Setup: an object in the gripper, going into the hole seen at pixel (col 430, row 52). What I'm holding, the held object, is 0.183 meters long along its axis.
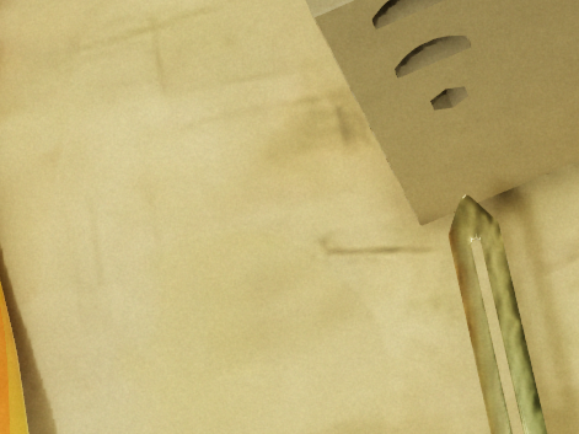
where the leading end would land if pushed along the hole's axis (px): x=416, y=77
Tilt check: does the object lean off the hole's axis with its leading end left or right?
right
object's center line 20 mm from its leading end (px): x=486, y=293
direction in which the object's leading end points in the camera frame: [-0.16, -0.91, 0.39]
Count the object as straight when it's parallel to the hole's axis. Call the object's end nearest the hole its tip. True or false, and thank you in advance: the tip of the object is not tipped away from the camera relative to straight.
True
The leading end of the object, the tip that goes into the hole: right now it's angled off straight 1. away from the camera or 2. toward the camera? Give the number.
2
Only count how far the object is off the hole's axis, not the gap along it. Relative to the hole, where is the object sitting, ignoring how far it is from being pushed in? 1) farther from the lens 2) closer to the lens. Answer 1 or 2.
1
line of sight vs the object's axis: 67.1°
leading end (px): x=465, y=195
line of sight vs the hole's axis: 60.5°
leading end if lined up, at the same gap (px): x=481, y=171
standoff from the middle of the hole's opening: 27 mm
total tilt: 9.5°
